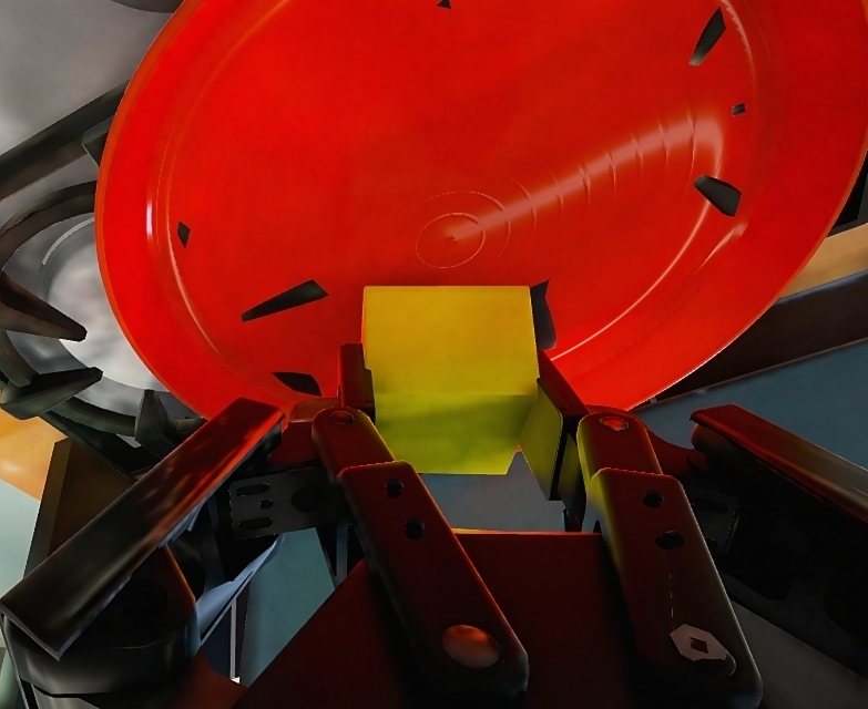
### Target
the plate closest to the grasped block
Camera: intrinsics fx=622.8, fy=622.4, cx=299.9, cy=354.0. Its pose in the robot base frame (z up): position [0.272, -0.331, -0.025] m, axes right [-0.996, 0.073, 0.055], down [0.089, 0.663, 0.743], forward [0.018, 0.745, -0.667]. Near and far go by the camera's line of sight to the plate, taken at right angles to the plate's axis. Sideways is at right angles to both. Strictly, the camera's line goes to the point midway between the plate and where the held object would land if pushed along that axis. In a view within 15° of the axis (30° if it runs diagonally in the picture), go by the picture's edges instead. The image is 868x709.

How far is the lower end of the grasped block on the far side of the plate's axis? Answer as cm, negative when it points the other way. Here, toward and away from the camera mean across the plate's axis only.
1.2
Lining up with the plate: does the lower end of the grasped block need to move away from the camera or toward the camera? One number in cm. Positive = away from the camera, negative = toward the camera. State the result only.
-1.2
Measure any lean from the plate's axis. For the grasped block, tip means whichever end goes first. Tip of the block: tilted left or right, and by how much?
Right by 6°
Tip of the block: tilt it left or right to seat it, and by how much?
Left by 6°
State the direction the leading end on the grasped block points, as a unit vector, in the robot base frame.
[-0.10, -0.05, -0.99]
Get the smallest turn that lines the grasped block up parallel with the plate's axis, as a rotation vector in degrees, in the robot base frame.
[3, -6, 0]
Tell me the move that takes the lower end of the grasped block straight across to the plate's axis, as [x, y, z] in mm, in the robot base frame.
[-6.8, -14.6, 0.0]
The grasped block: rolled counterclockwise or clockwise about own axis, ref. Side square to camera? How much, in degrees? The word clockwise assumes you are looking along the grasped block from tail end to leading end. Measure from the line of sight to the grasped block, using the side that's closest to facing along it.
11° clockwise
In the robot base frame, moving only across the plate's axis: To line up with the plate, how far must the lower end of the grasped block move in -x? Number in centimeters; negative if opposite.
0.7
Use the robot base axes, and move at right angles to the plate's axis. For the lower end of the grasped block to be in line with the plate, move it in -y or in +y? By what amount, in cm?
1.5 cm -y
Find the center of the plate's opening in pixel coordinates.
(462, 279)
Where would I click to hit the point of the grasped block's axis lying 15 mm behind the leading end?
(441, 381)
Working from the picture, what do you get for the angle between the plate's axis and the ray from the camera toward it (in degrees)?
44
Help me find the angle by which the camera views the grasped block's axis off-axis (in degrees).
50
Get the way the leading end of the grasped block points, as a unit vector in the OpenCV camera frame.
[0.04, -0.78, 0.62]
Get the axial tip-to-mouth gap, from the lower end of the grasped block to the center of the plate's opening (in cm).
0.6
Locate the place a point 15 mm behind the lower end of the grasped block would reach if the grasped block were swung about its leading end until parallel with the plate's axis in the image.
(447, 379)
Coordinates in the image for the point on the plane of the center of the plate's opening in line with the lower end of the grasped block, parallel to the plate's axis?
(431, 321)
